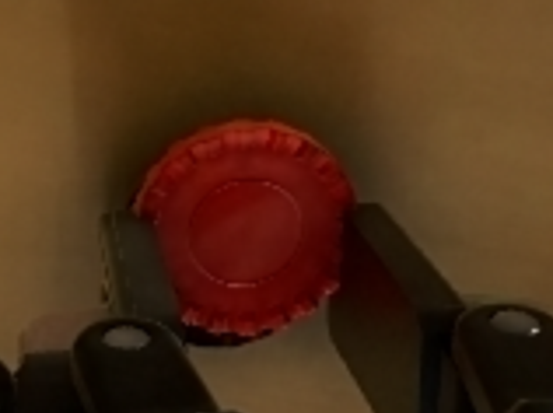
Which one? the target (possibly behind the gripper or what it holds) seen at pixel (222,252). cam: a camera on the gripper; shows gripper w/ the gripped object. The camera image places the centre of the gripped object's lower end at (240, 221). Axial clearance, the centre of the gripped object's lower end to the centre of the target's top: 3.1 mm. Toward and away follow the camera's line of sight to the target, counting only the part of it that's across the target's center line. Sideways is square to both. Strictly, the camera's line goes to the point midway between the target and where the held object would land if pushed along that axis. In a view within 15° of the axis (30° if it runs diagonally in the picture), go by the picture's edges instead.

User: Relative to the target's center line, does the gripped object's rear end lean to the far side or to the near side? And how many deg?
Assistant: Far side, 3.8°
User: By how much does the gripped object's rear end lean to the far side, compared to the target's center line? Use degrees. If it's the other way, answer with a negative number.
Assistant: 3.8
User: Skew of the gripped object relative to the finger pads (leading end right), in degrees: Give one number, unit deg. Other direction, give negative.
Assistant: -1.2
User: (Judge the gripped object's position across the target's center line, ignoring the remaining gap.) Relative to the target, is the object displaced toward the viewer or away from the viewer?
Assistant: Toward the viewer
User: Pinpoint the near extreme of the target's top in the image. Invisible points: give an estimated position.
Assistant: (176, 161)
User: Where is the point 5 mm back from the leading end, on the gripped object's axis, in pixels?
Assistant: (247, 235)
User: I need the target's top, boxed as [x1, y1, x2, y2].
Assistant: [115, 150, 328, 350]
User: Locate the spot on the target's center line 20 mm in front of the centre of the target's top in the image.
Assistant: (248, 310)
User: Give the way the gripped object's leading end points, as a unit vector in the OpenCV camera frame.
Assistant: [-0.04, -0.32, 0.95]
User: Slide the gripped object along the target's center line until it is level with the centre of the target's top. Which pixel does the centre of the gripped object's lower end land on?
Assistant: (236, 213)
